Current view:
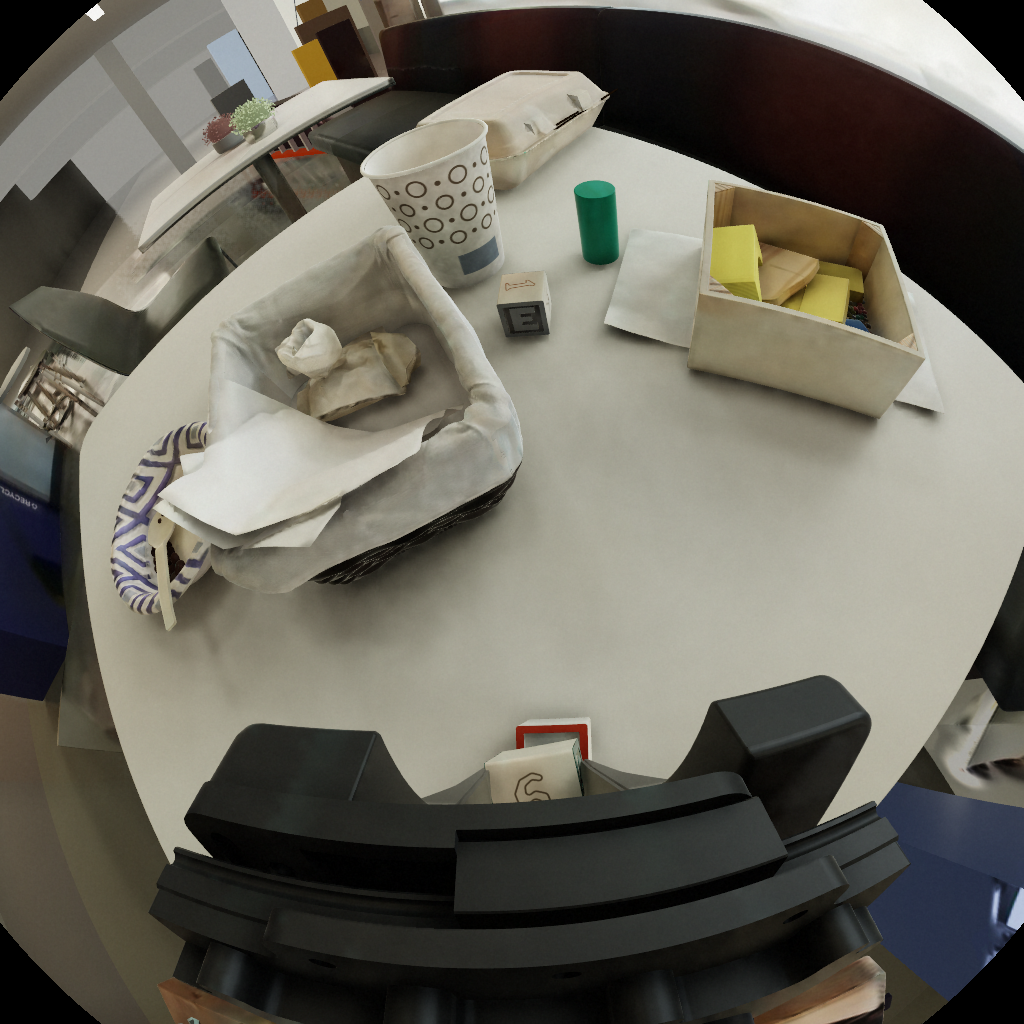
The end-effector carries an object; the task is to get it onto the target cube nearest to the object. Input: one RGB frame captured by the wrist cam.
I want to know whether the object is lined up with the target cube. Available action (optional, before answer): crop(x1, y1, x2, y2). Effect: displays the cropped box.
crop(490, 700, 650, 860)
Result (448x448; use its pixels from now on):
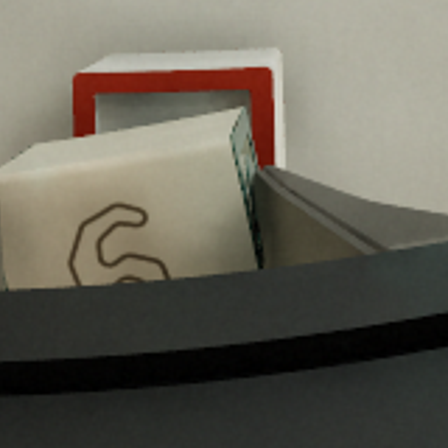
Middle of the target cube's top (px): (174, 166)
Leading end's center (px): (160, 223)
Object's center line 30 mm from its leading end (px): (129, 275)
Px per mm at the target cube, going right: 6.8
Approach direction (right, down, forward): [0.20, 0.36, 0.91]
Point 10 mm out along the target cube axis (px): (165, 178)
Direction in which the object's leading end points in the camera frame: [0.19, 0.36, 0.91]

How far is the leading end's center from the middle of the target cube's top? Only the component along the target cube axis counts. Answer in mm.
Can't tell exactly from nearly end-on: about 0 to 19 mm. A look from the side would settle it.
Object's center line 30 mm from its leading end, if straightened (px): (127, 276)
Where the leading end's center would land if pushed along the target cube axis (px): (168, 211)

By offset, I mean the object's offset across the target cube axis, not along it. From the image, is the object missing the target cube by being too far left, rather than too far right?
Yes

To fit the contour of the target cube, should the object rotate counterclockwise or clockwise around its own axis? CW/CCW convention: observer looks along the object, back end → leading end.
Clockwise

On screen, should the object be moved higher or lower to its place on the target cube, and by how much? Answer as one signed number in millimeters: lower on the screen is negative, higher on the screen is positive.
+7.0 mm

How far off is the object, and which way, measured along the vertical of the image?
7.0 mm toward the bottom

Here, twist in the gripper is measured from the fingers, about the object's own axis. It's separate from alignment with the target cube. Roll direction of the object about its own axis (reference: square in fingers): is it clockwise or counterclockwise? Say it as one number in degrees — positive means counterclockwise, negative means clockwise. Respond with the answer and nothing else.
7

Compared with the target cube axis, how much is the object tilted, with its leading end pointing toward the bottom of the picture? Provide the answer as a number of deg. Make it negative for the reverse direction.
0
